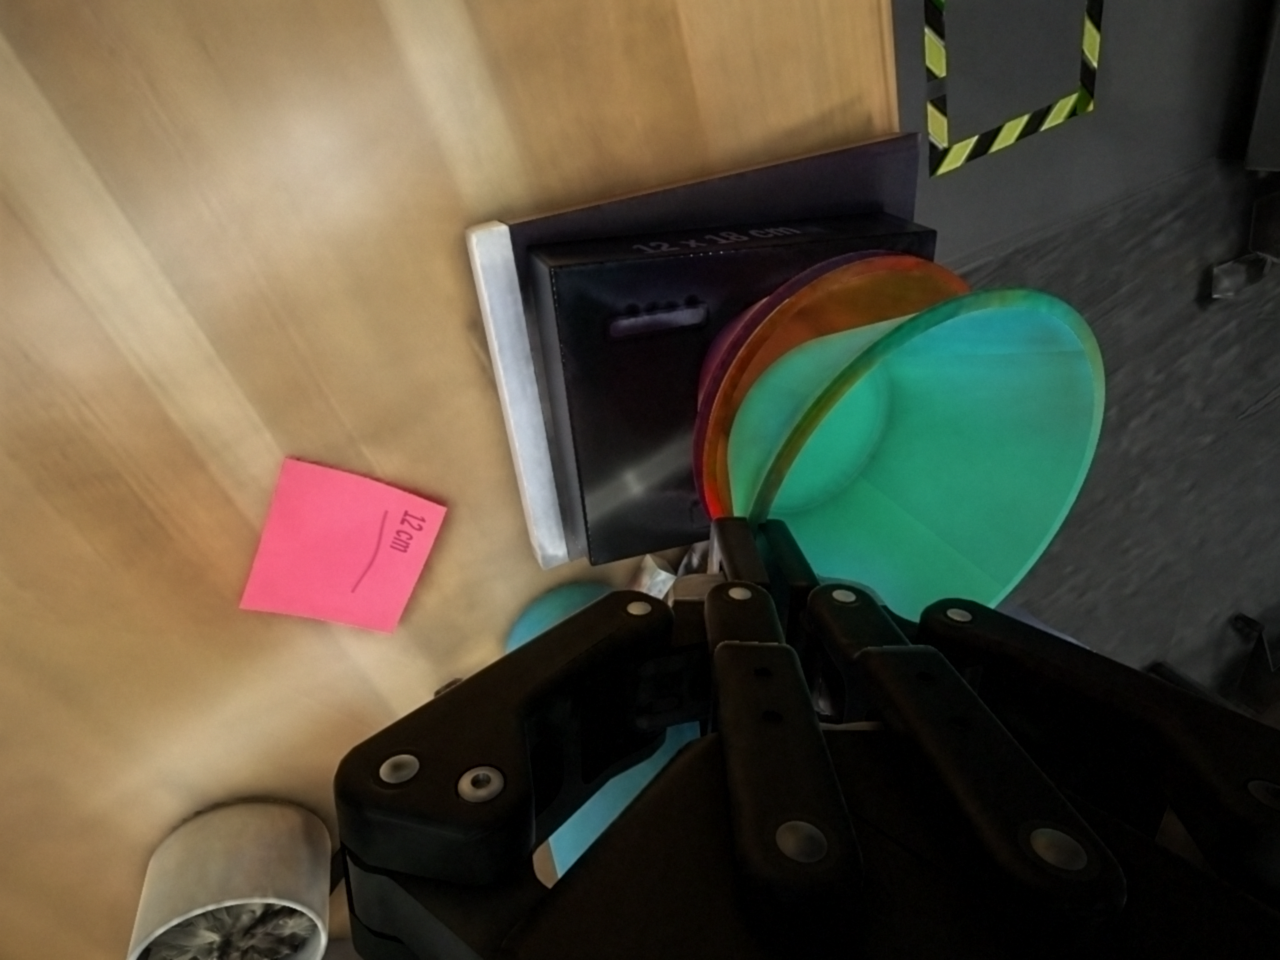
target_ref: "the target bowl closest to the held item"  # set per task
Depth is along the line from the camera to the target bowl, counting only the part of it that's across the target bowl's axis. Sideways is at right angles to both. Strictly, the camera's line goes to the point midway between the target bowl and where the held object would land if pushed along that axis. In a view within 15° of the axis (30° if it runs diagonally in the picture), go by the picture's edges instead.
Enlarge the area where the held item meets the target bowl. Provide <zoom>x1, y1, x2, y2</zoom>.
<zoom>500, 70, 1160, 730</zoom>
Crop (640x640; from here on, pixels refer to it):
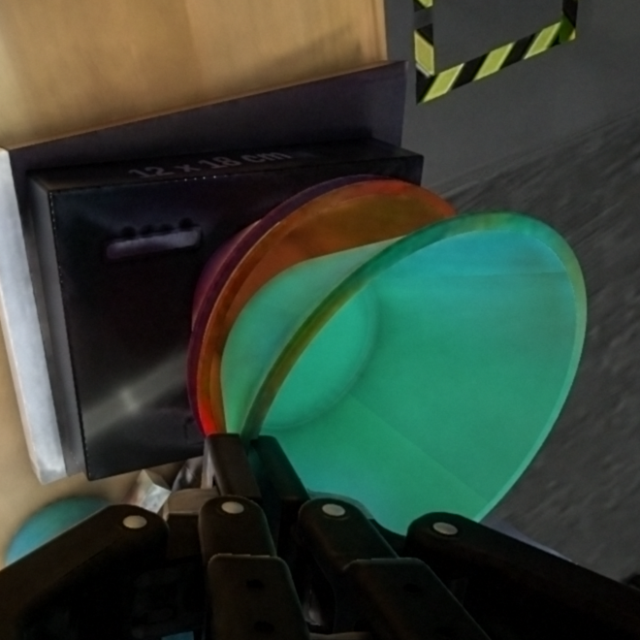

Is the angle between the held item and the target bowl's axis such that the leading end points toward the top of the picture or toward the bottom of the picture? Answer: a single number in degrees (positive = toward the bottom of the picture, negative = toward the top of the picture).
-1

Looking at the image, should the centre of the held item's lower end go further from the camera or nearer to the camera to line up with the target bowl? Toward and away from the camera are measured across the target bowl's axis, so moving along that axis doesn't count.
Further

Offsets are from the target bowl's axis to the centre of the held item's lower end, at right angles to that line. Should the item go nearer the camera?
No

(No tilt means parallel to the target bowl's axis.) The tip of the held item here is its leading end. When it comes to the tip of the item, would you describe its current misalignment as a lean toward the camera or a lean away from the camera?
Toward

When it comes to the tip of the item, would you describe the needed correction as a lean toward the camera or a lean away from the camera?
Away

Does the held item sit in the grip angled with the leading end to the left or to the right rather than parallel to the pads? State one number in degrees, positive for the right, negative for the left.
-23
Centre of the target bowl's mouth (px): [348, 352]
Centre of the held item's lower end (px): [299, 346]
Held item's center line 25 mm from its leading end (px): [347, 379]
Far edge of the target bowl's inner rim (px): [431, 406]
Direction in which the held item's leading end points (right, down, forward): [-0.41, -0.47, 0.78]
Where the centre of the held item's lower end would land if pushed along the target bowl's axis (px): [292, 342]
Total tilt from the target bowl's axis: 4°
